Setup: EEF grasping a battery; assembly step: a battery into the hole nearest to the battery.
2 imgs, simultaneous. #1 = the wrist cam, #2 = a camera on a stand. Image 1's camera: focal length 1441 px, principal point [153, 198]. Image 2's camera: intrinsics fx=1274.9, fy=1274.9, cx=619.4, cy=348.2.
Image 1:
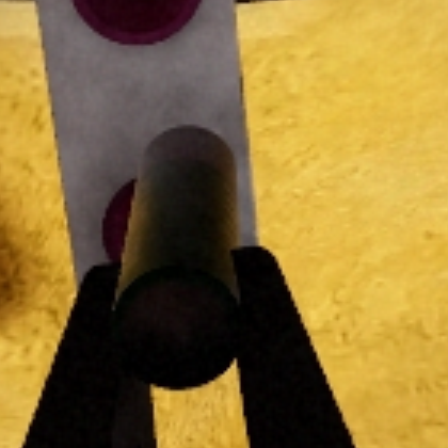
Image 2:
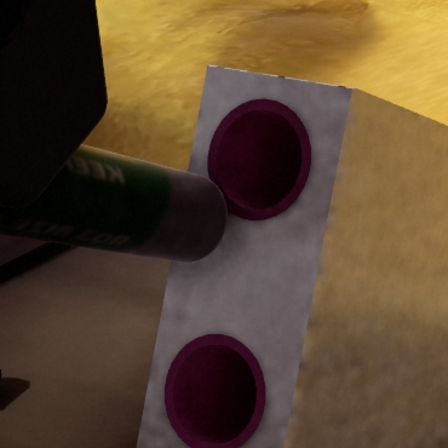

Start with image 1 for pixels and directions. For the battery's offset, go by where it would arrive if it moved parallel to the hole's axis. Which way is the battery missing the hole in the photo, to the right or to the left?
It's missing it to the right.
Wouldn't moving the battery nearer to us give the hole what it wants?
No
